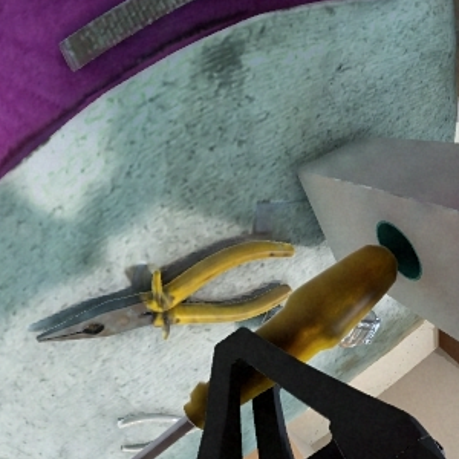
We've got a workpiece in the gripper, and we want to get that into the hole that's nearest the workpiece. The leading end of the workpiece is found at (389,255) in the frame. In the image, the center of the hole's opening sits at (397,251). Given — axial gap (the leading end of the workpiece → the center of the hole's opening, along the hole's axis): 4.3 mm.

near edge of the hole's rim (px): (409,243)
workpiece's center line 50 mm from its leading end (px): (292,336)
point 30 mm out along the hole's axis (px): (338,292)
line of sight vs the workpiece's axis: 70.2 degrees
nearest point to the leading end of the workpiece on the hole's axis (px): (390,256)
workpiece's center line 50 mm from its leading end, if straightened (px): (284,326)
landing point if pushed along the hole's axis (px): (397,250)
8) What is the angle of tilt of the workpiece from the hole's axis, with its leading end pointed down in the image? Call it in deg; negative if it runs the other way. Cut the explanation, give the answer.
-5.5
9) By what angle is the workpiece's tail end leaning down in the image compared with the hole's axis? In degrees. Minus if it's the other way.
+5.5
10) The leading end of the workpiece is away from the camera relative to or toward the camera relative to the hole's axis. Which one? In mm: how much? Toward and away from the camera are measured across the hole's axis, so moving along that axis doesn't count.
away, 0.1 mm
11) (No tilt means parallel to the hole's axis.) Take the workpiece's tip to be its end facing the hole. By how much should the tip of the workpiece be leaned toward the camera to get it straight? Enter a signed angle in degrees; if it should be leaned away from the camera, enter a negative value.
-2.8°
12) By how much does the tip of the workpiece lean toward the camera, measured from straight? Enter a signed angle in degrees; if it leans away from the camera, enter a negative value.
2.8°
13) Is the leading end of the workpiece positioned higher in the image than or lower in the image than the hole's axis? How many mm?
higher, 0.6 mm
